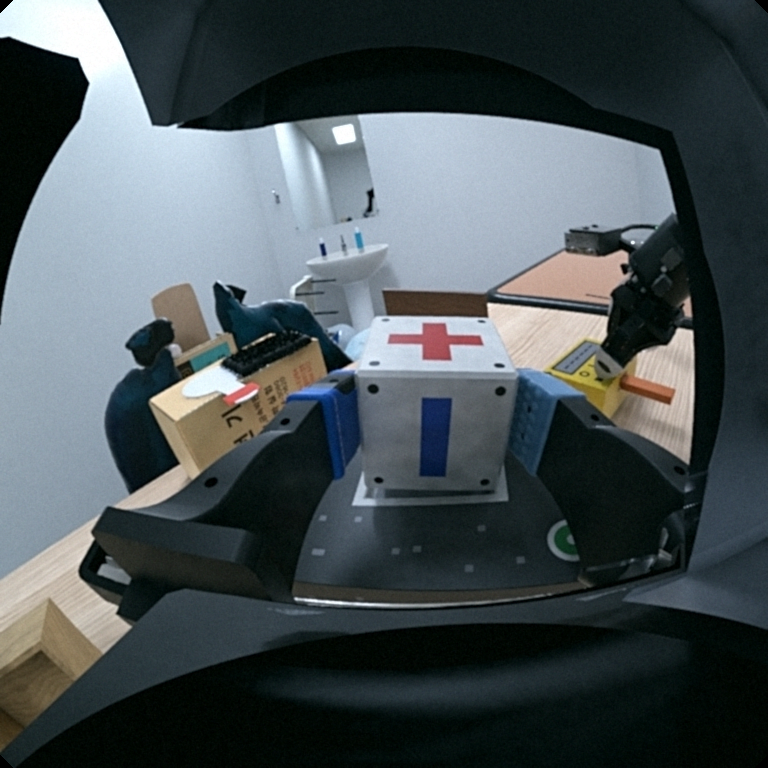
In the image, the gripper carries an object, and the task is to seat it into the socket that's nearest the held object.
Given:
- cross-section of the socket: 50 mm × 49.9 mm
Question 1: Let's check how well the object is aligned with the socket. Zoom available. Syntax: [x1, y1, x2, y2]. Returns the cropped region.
[280, 320, 540, 580]
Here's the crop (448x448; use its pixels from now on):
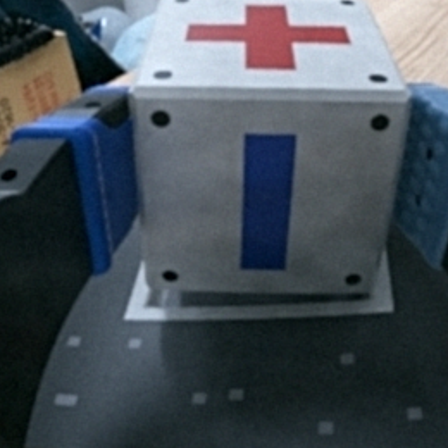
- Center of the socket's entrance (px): [263, 231]
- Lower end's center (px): [260, 222]
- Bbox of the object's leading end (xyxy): [145, 162, 374, 297]
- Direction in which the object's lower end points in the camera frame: [0.03, 0.86, 0.50]
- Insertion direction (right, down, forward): [0.18, 0.87, 0.46]
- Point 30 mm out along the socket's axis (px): [248, 126]
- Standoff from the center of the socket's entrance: 6.0 mm
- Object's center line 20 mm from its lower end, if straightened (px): [249, 151]
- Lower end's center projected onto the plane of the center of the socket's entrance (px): [262, 242]
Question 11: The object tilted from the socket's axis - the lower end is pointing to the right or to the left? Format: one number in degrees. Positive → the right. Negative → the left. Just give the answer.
-9
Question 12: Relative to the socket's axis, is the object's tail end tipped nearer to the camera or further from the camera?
Nearer
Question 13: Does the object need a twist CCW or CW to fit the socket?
It needs a 4° twist CW.
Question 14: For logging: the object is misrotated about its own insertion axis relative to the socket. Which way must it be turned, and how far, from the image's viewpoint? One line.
clockwise 4 degrees
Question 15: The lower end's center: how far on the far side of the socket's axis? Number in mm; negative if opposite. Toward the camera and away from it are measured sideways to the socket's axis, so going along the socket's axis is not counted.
-4.0
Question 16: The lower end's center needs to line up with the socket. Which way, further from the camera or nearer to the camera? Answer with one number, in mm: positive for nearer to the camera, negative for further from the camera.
-4.0
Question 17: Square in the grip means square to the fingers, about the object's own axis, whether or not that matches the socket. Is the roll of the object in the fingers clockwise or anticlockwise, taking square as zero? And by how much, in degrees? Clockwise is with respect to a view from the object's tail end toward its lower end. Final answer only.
3 degrees clockwise
